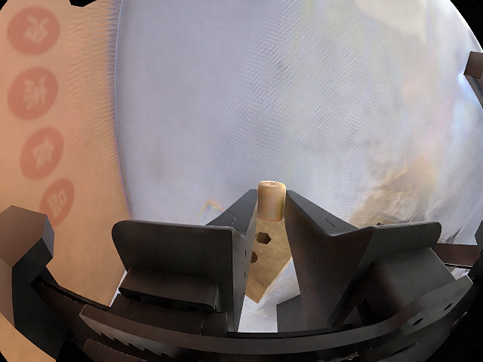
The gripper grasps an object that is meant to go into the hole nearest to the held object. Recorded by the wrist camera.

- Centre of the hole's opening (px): [245, 254]
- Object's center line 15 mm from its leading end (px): [271, 192]
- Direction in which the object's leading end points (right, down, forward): [-0.01, 0.93, 0.36]
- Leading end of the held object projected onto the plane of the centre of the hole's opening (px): [255, 254]

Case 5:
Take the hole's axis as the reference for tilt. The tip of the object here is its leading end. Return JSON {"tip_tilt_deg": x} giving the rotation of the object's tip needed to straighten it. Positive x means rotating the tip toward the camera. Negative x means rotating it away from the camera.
{"tip_tilt_deg": -7}

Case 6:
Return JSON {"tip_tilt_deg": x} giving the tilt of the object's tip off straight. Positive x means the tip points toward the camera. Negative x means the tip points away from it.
{"tip_tilt_deg": 7}

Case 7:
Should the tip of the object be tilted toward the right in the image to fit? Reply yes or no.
no

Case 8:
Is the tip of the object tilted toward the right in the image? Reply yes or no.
yes
